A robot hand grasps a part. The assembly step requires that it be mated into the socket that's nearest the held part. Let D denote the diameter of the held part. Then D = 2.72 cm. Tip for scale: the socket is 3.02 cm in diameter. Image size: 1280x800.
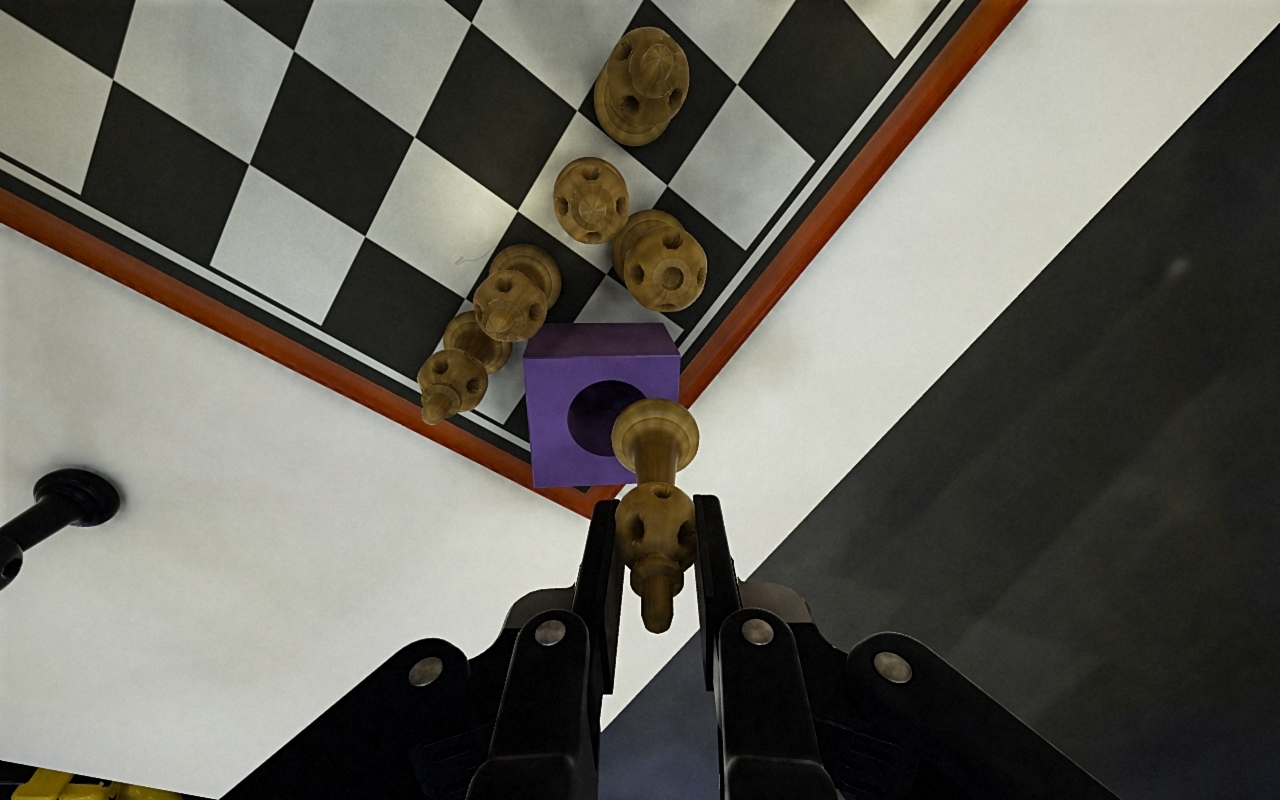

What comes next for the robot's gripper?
Tilt the part's tail end 8° to the right and 3° toward the viewer, pivoting on its leading end. Shift the part 13.9 mm to the left and 2.2 mm away from the viewer. Then slide it straight in.
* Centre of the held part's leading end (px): (655, 433)
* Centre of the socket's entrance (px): (610, 419)
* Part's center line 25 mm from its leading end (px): (655, 483)
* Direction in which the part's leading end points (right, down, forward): [0.02, -0.48, 0.87]
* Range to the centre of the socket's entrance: 16.9 cm
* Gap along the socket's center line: 19.4 mm
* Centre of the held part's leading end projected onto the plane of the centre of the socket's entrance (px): (648, 407)
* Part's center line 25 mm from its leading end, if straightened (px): (667, 477)
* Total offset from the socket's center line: 14.1 mm
